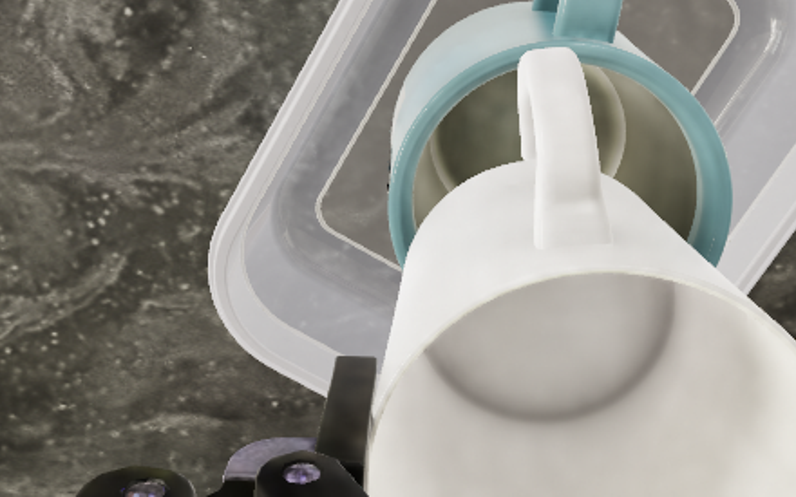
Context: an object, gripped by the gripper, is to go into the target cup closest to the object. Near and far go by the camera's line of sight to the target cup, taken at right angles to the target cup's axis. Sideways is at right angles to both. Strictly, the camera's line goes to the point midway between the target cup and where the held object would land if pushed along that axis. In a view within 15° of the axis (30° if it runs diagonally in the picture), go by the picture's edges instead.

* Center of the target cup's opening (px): [558, 211]
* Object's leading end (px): [538, 292]
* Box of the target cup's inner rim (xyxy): [402, 56, 719, 353]
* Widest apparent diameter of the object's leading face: 276 px
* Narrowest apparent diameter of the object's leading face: 257 px
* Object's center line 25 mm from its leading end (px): [552, 335]
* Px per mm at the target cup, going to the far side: 4.0
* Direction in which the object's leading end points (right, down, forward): [0.07, -0.20, 0.98]
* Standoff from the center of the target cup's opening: 5.0 mm
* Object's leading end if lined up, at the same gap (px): [561, 218]
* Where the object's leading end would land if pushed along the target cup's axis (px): [536, 283]
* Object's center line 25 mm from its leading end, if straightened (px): [552, 340]
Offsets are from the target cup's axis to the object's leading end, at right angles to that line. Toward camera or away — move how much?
16.0 mm toward the camera.
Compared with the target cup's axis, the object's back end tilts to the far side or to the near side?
Near side
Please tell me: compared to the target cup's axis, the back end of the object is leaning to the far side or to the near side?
Near side
